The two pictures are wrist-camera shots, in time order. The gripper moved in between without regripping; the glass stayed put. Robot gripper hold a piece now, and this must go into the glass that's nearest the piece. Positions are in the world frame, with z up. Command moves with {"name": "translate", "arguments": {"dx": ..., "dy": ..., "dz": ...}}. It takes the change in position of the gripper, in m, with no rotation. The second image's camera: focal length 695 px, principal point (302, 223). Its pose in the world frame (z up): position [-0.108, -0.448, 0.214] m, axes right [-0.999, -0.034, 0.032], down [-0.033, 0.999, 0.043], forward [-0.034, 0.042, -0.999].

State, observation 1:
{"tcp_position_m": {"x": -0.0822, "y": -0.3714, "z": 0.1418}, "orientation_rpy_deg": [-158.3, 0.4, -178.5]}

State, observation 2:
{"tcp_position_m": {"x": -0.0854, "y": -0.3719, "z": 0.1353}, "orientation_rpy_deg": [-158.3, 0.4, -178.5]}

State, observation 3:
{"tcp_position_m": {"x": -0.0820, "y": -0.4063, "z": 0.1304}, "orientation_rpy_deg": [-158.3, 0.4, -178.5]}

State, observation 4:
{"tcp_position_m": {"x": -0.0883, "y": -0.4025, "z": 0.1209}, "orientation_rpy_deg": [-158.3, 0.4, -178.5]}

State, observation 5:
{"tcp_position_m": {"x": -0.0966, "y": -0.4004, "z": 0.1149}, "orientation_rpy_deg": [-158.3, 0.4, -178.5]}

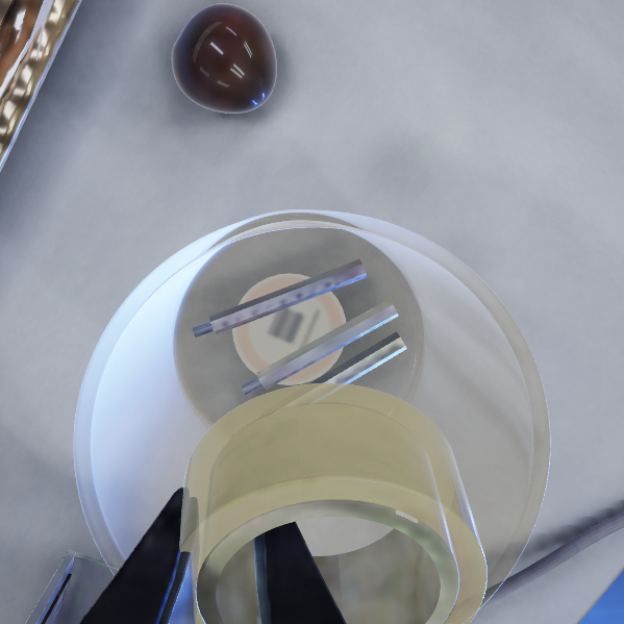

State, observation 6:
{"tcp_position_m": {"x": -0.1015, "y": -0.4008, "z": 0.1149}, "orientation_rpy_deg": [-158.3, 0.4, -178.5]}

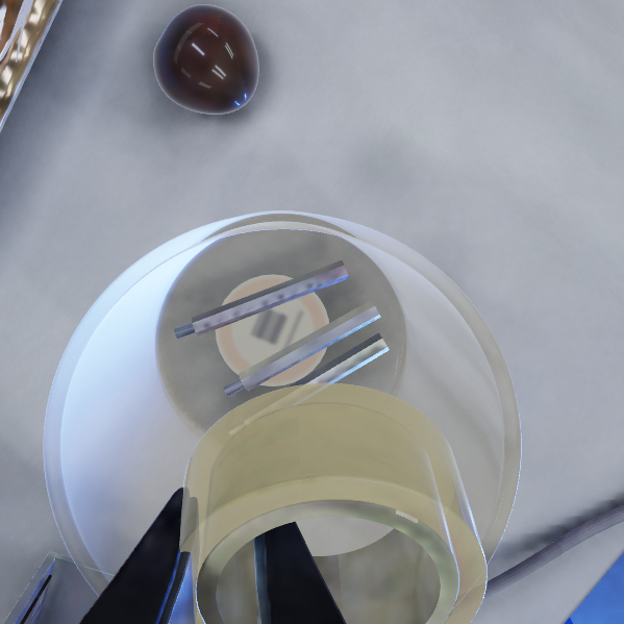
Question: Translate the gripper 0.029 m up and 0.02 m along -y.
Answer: {"name": "translate", "arguments": {"dx": 0.0000, "dy": -0.0200, "dz": 0.0290}}

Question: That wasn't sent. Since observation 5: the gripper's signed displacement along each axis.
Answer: {"x": -0.0049, "y": -0.0004, "z": 0.0000}

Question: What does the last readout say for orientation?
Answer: [-158.3, 0.4, -178.5]
